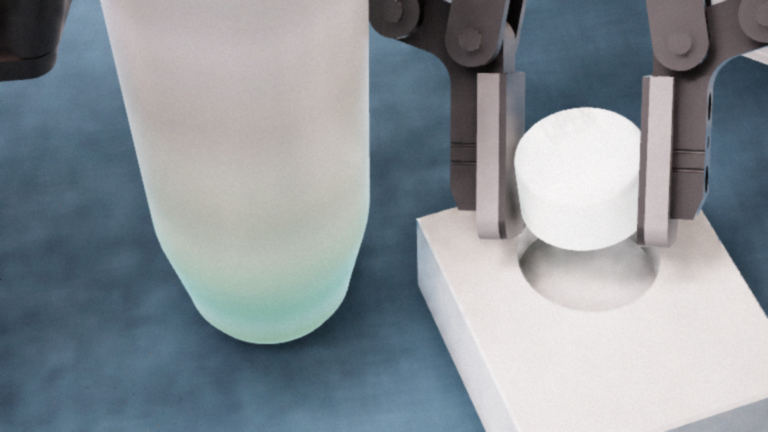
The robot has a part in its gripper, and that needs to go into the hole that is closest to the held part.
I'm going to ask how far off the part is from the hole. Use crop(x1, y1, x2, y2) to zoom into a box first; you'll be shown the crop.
crop(440, 110, 700, 370)
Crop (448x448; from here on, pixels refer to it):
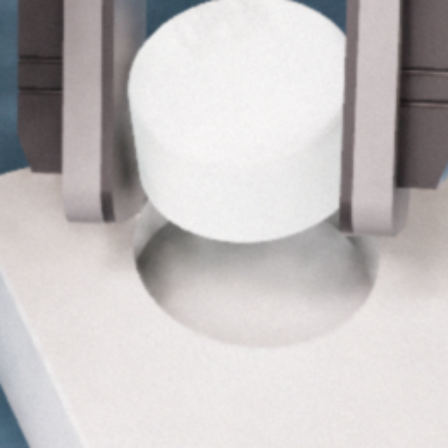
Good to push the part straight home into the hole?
No. Tilt the part's upper end 9° right and 2° toward the camera, pivoting on its leading end. Move the part 2 mm right and 6 mm toward the camera. Then push it straight in.
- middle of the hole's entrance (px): (256, 248)
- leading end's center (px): (252, 157)
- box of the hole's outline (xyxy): [133, 154, 380, 347]
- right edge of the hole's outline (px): (380, 260)
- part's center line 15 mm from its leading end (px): (242, 80)
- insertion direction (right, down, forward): [0.03, 0.63, 0.78]
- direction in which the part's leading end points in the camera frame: [0.17, 0.67, 0.73]
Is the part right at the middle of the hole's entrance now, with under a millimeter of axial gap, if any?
no
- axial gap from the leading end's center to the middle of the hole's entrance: 12 mm
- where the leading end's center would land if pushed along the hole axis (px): (246, 213)
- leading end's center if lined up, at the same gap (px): (262, 192)
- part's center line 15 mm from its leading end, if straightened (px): (259, 84)
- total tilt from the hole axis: 9°
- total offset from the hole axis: 6 mm
